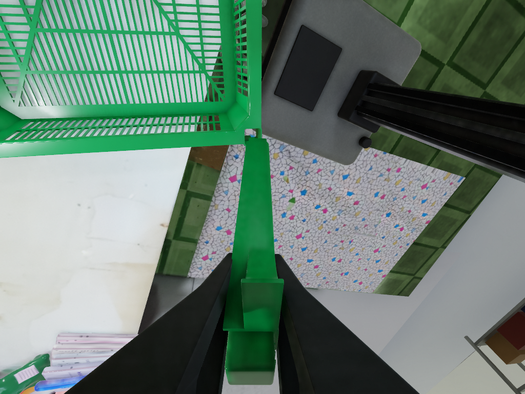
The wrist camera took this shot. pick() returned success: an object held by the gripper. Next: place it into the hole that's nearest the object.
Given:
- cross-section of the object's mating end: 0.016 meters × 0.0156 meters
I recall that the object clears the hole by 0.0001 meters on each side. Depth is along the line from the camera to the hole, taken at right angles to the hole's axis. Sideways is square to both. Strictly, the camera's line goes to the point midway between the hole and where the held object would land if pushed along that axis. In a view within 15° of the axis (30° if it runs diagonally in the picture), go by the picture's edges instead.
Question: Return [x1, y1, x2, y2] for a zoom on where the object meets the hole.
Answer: [220, 80, 320, 180]
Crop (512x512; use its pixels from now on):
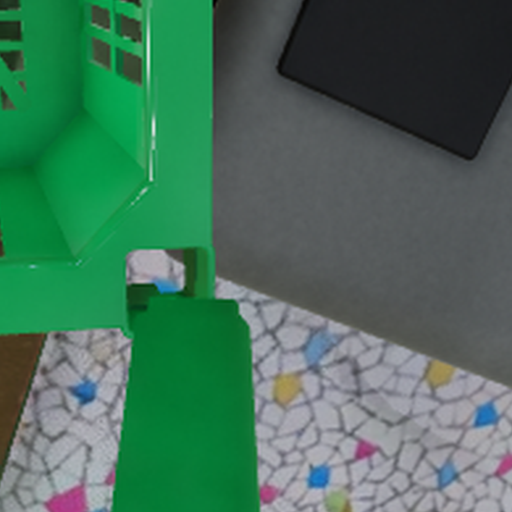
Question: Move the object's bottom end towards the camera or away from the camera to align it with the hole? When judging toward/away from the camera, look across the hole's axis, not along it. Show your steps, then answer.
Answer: Leading end at (194, 339), hole at (167, 290)
Gap along the axis ≈ 27.4 mm
Pushed straight in, it lands at (168, 294)
Its miss has a component of 4.1 px away from the camera
Scale that way ≈ 4.98 px/mm
Offset = 4.1 / 4.98 = 0.8 mm
So: Towards
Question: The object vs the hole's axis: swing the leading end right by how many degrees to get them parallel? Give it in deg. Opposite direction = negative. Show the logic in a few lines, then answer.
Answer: Leading end at (194, 339)
50 mm back along its center line: (189, 490)
If it were straight, that would be at (259, 451)
The difference has a component of 80.2 px left
At about 7.02 px/mm, that's 80.2 / 7.02 = 11.4 mm
Its rear end leans asin(11.4 / 50) = 13° that way, so its leading end points right
So: -13
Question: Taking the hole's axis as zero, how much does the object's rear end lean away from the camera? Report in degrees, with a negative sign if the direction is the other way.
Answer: 0
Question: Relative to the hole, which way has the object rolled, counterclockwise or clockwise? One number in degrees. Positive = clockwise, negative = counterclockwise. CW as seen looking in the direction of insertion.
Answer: 0
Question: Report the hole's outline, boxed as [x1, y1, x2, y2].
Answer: [125, 247, 208, 333]
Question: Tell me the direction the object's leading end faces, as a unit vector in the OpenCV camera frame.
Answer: [0.00, -0.61, 0.80]
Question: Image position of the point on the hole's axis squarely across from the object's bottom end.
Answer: (193, 334)
